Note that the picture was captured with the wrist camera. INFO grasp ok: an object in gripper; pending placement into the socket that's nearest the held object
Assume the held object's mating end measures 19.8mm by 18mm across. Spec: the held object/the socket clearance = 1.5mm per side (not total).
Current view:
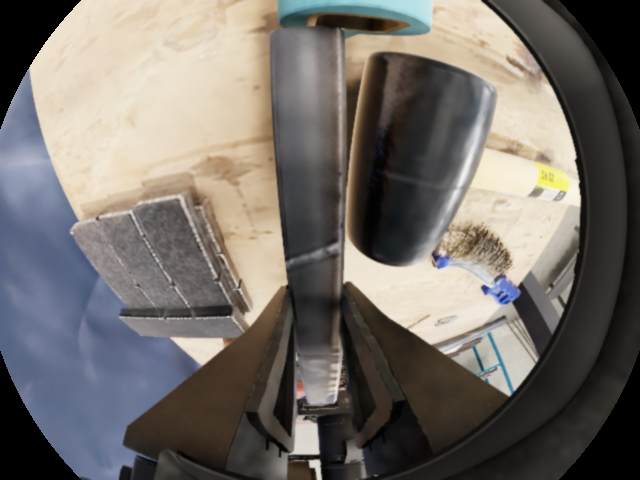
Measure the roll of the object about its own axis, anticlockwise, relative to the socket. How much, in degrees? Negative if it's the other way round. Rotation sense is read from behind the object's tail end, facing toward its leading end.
1
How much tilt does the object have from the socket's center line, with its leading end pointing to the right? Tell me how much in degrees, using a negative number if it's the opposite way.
-2
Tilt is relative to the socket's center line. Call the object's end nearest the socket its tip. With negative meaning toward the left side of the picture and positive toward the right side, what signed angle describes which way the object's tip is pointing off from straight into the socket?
-2°
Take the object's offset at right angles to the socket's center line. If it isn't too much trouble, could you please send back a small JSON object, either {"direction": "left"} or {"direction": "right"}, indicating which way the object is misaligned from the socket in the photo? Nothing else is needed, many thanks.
{"direction": "left"}
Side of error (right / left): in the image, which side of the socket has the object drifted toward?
Left
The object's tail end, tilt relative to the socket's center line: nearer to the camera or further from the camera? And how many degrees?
Nearer, 11 degrees
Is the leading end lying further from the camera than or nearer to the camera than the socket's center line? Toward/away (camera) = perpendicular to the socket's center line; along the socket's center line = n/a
Nearer
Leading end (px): [307, 35]
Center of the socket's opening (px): [354, 23]
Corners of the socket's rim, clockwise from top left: [318, 14], [405, 23], [380, 32], [313, 27]
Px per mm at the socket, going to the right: 3.4
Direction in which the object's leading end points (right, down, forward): [-0.02, -0.86, -0.50]
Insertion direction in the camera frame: [0.00, -0.75, -0.66]
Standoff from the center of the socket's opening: 5 mm
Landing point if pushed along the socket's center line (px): [306, 20]
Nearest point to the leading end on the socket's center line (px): [354, 37]
